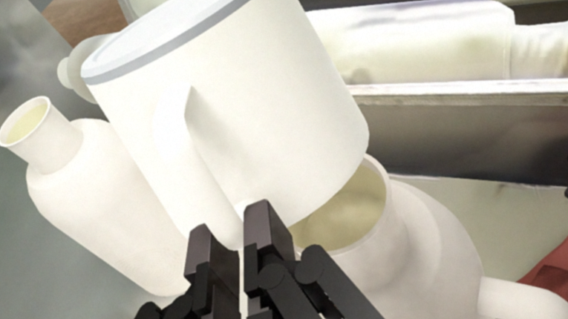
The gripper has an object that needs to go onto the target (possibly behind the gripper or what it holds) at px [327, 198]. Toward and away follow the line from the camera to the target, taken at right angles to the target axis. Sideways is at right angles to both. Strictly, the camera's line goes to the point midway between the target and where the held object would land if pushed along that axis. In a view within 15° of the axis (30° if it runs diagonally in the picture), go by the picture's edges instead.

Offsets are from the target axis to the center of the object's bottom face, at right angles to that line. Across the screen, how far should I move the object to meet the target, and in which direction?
15.6 mm to the right
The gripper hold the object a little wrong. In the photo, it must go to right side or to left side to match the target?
Right side
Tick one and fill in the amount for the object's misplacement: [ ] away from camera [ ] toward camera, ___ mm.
Toward camera, 1.0 mm
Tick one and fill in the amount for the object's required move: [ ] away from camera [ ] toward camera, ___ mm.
Away from camera, 1.0 mm
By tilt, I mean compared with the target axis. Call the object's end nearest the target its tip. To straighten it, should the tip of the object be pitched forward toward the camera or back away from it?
The tip should be pitched back away from the camera.
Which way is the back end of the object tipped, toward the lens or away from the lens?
Away from the lens
